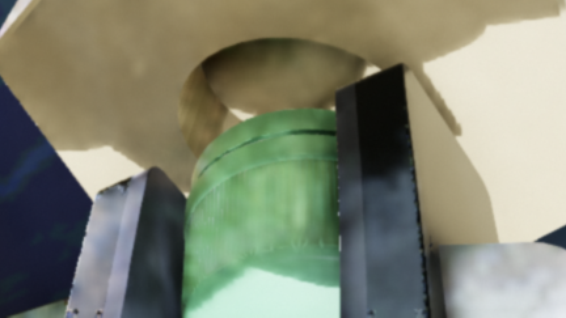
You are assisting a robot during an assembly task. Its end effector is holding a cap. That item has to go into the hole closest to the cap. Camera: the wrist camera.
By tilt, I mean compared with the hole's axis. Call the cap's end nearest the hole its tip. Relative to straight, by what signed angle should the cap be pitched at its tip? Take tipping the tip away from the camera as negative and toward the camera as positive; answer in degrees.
+2°
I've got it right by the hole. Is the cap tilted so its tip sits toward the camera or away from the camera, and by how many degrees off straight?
Tip away from the camera, 2°
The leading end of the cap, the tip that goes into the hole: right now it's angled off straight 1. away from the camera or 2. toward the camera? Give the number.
1
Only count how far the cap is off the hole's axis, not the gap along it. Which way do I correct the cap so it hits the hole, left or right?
left
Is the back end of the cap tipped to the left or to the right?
right
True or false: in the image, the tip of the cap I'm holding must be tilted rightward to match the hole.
True
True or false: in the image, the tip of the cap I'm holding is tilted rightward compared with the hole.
False
